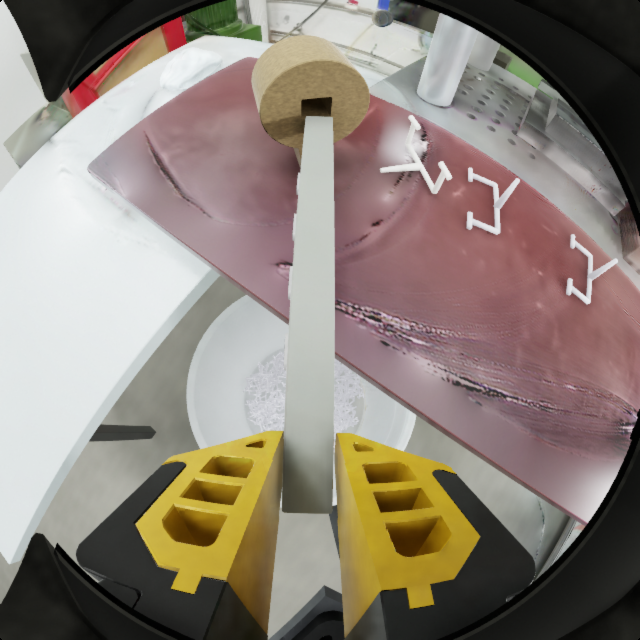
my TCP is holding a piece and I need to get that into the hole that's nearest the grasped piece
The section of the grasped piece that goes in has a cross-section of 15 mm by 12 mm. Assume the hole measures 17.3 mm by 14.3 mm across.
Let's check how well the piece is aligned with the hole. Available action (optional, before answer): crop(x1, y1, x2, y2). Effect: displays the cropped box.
crop(260, 70, 370, 180)
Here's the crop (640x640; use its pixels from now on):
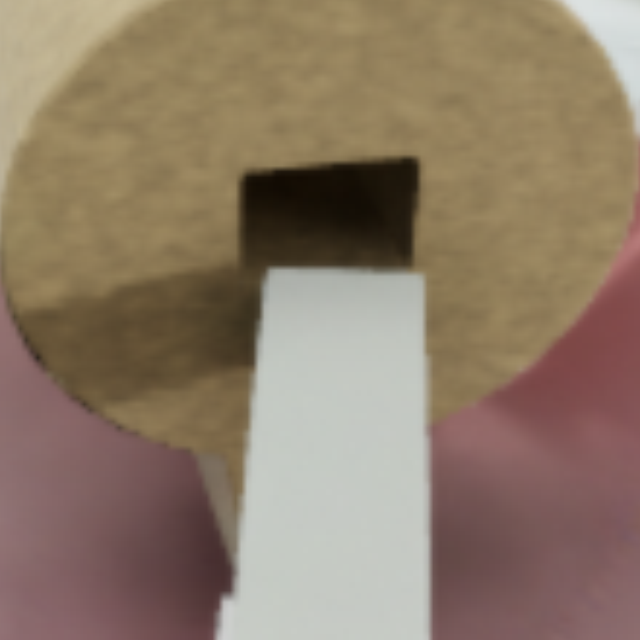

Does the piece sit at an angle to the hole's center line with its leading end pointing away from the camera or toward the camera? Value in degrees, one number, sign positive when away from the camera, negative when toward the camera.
9

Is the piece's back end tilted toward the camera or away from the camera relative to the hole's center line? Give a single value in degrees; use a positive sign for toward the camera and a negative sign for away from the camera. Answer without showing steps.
9

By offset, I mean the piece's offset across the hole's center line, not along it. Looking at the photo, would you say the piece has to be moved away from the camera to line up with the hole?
No

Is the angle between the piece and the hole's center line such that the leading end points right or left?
Right

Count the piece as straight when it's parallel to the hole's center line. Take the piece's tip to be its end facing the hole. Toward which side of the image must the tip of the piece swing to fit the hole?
Left

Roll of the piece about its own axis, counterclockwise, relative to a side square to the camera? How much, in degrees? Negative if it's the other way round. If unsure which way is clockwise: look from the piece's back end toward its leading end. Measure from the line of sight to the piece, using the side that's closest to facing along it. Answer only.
0

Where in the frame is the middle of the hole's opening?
(328, 223)

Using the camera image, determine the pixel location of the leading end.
(343, 316)

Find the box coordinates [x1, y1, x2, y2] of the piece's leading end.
[265, 264, 424, 368]

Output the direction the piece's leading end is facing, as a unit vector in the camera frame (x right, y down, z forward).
[0.02, -0.93, 0.37]

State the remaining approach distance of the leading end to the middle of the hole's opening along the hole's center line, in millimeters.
5.2 mm

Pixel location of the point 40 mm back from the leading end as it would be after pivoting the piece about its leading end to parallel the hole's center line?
(461, 581)

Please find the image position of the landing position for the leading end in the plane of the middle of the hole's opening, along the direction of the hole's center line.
(330, 289)

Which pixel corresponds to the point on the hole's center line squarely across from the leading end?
(342, 250)

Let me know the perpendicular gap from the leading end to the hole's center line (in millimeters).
8.3 mm
